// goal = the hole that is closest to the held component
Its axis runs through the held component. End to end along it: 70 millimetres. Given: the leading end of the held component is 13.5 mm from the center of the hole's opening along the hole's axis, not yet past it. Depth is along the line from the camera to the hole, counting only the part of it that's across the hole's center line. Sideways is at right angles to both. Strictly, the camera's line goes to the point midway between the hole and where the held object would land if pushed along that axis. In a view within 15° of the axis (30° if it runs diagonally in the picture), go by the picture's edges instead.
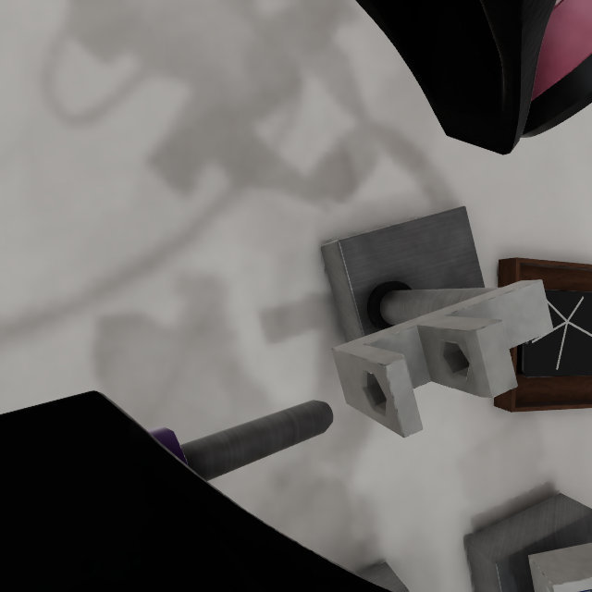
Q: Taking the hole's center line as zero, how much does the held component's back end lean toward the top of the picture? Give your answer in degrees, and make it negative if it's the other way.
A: 1

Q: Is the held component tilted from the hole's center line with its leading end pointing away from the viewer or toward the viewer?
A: Away

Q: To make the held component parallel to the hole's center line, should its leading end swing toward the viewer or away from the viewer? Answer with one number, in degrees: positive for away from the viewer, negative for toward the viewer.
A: -22

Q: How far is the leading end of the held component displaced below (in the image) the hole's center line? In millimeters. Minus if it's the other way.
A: 0.4
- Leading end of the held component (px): [326, 413]
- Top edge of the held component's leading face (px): [320, 399]
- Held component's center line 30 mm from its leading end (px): [213, 455]
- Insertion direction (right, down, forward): [0.92, -0.28, 0.29]
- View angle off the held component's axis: 52 deg
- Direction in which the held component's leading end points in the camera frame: [0.79, -0.10, 0.61]
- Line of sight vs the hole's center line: 68 deg
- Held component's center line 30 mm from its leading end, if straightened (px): [204, 462]
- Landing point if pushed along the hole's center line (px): [373, 393]
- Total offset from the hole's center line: 0.4 mm
